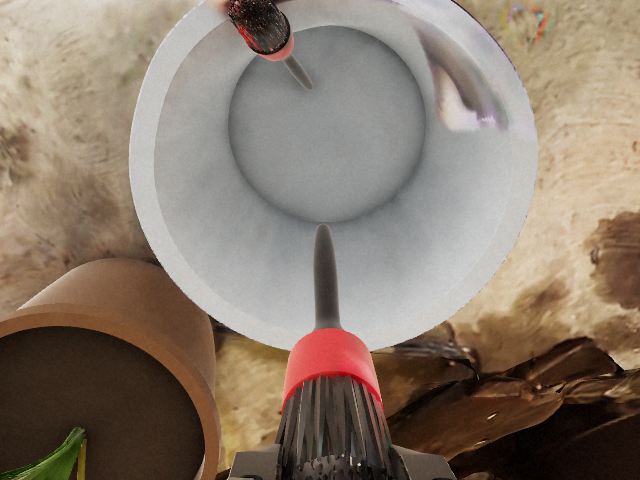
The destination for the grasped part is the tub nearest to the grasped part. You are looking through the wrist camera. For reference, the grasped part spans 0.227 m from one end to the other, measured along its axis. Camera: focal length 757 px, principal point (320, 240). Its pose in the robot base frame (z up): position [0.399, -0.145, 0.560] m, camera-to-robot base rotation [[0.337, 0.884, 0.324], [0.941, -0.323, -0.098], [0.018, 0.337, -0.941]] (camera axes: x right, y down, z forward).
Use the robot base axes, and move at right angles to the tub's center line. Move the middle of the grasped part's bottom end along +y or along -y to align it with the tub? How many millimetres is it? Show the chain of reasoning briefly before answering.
Move right ≈ 9.2 mm, along [0.24, 0.97, 0.00]
Move farther from the camera ≈ -20.7 mm, along [0.97, -0.24, 0.00]
y: 9.2 × 0.97 + -20.7 × -0.24 = 13.9 mm
Answer: +y, 13.9 mm
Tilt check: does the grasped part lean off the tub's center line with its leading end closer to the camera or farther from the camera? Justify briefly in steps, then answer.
Leading end at (322, 227)
50 mm back along its center line: (325, 263)
If it were straight, that would be at (325, 261)
The difference has a component of 2.7 px farther from the camera
At about 1.97 px/mm, that's 2.7 / 1.97 = 1.4 mm
Its back end leans asin(1.4 / 50) = 2° that way, so its leading end points closer to the camera
Answer: Closer
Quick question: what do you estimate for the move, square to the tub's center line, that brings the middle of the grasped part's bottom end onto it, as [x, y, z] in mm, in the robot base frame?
[-17.9, 14.0, 0.0]
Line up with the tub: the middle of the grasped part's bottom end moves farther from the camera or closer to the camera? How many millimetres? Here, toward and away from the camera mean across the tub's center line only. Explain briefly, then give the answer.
Leading end at (322, 227), tub at (334, 172)
Gap along the axis ≈ 31.9 mm
Pushed straight in, it lands at (321, 209)
Its miss has a component of 35.0 px farther from the camera
Scale that way ≈ 1.69 px/mm
Offset = 35.0 / 1.69 = 20.7 mm
Answer: Closer, 20.7 mm
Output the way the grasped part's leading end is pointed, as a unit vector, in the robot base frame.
[-0.03, 0.01, -1.00]
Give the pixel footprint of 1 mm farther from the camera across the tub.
1.7
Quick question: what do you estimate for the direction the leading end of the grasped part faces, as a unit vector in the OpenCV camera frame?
[-0.02, -0.36, 0.93]
